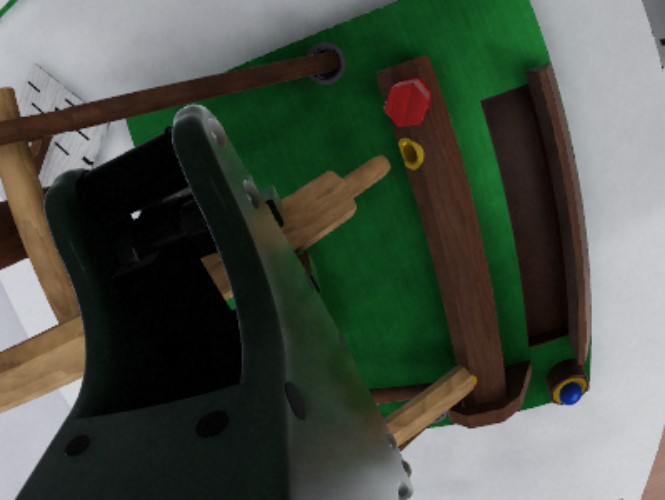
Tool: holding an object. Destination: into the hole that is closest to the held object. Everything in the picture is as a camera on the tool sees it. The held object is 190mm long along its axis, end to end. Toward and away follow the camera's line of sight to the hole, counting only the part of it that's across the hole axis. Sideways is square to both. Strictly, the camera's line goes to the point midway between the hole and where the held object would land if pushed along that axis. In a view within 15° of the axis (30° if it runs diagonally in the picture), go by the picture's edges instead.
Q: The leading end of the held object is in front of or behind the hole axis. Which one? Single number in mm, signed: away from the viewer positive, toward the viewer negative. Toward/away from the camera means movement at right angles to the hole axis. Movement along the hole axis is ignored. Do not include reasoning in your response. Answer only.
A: -7
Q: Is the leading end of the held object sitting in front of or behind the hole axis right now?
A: In front
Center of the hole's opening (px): (409, 153)
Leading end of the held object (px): (384, 162)
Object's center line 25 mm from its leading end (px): (334, 197)
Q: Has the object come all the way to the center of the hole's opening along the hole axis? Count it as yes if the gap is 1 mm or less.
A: No
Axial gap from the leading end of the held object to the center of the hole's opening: 17 mm
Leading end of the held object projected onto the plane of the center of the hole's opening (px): (417, 146)
